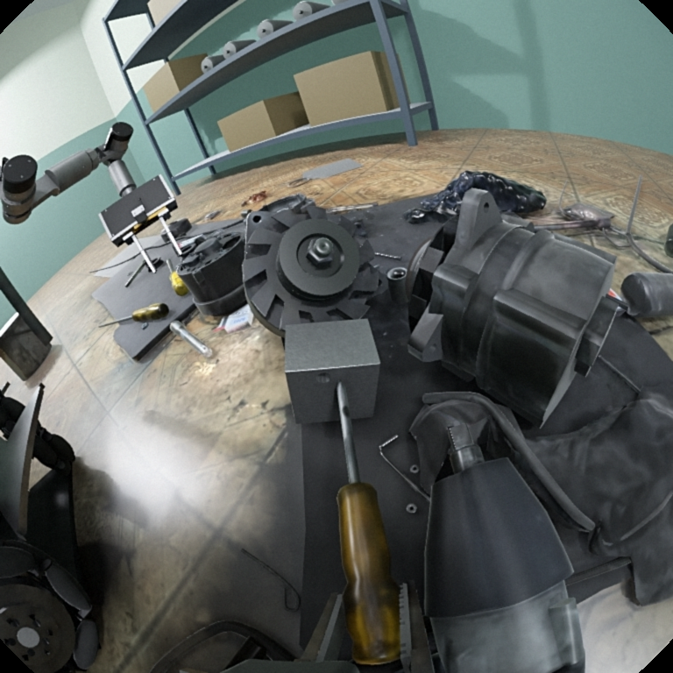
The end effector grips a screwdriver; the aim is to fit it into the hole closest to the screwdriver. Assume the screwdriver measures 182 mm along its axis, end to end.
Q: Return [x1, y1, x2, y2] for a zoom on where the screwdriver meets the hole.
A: [300, 330, 400, 430]
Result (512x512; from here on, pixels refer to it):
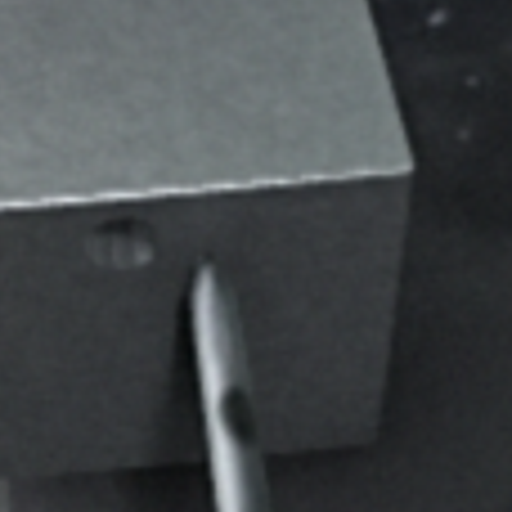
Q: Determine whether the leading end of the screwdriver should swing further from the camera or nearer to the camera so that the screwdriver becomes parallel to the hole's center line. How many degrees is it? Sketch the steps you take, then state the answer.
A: If it were straight, the screwdriver would be seen about 50° from end-on
It's seen about 45° from end-on
Its tail end leans 50 - 45 = 5° nearer to the camera, so its leading end points further from the camera
=> nearer, 5°
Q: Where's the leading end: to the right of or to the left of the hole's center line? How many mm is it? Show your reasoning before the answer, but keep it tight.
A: Leading end at (207, 255), hole at (123, 243)
Gap along the axis ≈ 2.1 mm
Pushed straight in, it lands at (205, 244)
Its miss has a component of 81.3 px to the right
Scale that way ≈ 7.02 px/mm
Offset = 81.3 / 7.02 = 11.6 mm
=> right, 11.6 mm
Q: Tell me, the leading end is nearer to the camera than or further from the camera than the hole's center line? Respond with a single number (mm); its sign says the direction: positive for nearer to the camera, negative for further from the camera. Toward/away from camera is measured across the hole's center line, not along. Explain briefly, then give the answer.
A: Leading end at (207, 255), hole at (123, 243)
Gap along the axis ≈ 2.1 mm
Pushed straight in, it lands at (205, 244)
Its miss has a component of 10.9 px further from the camera
Scale that way ≈ 4.55 px/mm
Offset = 10.9 / 4.55 = 2.4 mm
=> -2.4
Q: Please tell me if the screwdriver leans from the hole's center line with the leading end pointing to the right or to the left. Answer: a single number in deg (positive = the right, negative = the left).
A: 0
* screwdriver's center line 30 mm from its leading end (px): (231, 418)
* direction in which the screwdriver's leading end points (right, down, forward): [-0.09, -0.60, 0.79]
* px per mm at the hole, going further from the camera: 4.6
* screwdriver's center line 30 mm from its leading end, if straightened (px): (233, 428)
